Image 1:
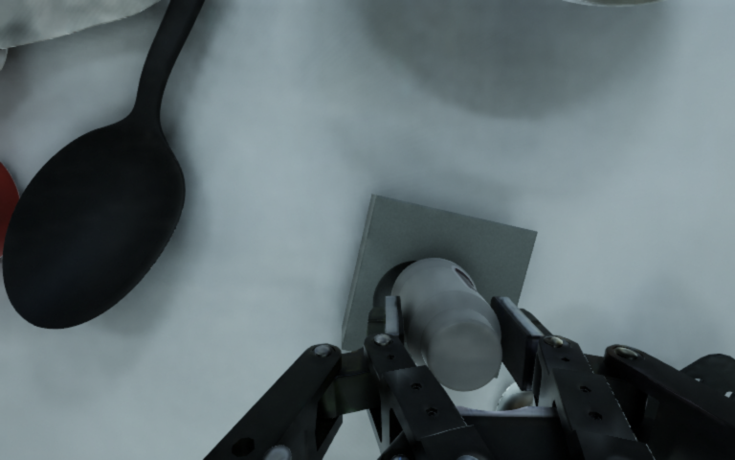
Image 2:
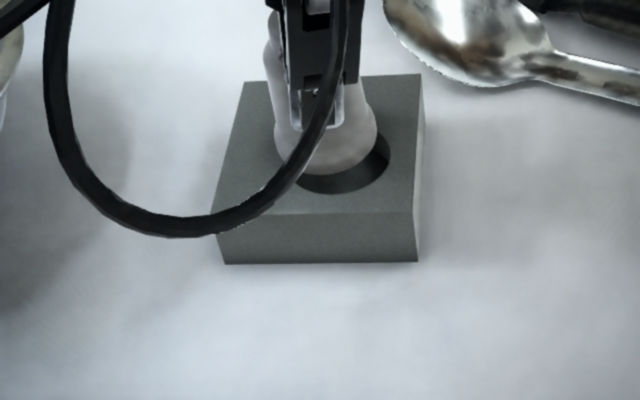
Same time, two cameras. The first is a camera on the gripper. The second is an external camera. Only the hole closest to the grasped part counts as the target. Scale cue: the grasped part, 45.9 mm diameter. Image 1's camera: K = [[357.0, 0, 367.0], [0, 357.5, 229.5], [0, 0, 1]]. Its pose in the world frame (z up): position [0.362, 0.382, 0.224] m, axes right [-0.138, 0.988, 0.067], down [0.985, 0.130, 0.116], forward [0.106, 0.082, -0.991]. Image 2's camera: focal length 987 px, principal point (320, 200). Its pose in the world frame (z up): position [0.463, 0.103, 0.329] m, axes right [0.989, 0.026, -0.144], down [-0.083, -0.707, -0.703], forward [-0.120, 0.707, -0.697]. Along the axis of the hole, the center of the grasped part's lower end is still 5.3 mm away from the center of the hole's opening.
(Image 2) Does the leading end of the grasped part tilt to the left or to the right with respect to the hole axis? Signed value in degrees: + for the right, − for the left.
2
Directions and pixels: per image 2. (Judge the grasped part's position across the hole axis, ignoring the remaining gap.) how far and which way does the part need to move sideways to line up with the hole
3.4 mm right
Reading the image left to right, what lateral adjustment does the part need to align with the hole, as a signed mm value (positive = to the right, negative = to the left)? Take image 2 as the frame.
+3.4 mm
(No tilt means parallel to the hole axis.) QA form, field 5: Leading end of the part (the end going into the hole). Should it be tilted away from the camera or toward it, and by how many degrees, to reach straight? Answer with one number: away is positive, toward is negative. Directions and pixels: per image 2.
-6°
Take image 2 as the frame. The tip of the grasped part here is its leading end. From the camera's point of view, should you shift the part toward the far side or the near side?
The near side
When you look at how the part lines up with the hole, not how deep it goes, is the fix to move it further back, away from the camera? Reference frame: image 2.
No
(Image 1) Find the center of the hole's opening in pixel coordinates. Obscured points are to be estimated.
(414, 302)
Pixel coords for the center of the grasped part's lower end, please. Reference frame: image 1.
(432, 299)
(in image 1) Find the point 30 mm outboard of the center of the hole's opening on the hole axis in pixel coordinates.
(427, 322)
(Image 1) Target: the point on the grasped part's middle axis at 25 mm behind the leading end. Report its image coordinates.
(440, 313)
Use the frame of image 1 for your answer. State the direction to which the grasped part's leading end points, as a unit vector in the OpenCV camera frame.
[0.03, -0.09, 1.00]
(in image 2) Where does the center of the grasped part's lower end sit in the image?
(326, 137)
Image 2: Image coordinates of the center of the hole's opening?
(337, 157)
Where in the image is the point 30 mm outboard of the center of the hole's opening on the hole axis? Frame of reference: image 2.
(328, 106)
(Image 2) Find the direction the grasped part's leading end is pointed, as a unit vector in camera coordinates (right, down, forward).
[0.16, 0.62, 0.76]
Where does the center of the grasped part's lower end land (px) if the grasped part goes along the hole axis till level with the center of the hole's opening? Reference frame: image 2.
(328, 146)
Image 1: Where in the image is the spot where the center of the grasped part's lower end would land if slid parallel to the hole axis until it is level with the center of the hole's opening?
(430, 296)
